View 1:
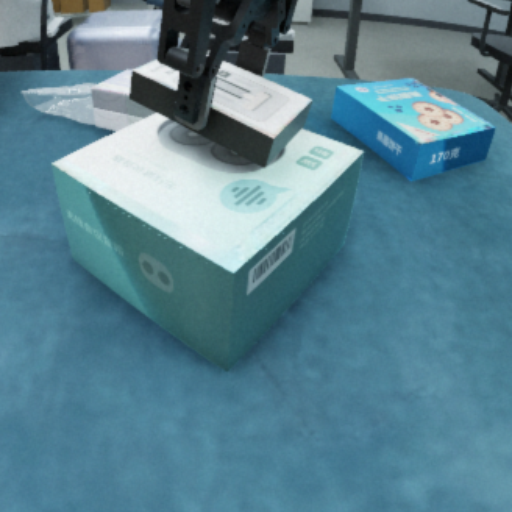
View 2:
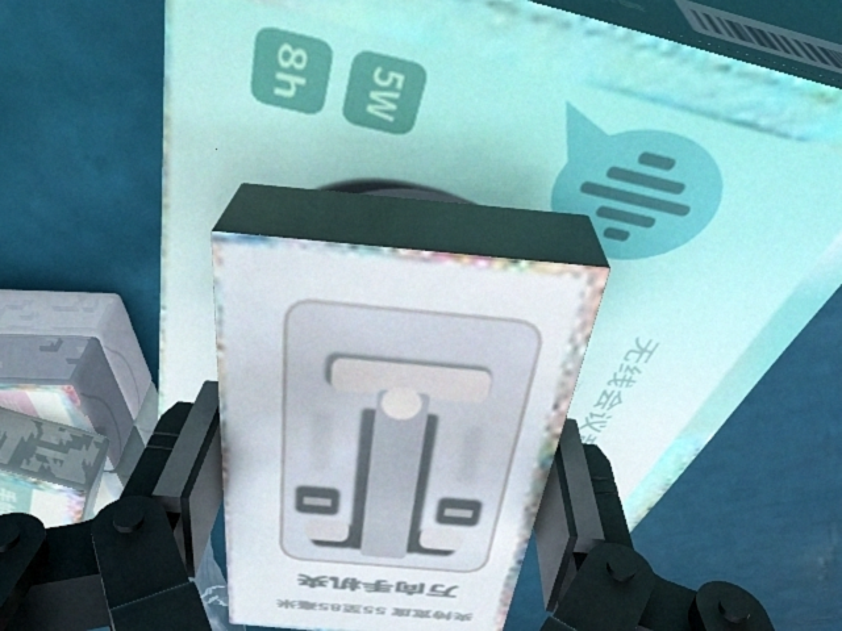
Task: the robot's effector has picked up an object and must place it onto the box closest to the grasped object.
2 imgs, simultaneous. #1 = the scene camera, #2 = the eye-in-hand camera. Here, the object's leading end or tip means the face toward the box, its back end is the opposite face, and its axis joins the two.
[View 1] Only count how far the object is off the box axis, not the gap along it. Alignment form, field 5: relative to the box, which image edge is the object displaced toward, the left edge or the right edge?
Right edge
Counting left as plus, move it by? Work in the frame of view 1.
3.9 mm
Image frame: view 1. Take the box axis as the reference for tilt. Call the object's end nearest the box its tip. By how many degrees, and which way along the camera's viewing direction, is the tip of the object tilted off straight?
5° away from the camera
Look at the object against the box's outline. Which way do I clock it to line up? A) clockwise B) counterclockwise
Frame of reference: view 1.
A
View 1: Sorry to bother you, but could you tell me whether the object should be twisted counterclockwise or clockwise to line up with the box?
Clockwise
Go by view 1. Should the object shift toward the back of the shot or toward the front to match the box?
Toward the front
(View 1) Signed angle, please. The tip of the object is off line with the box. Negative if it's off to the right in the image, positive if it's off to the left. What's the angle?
10°
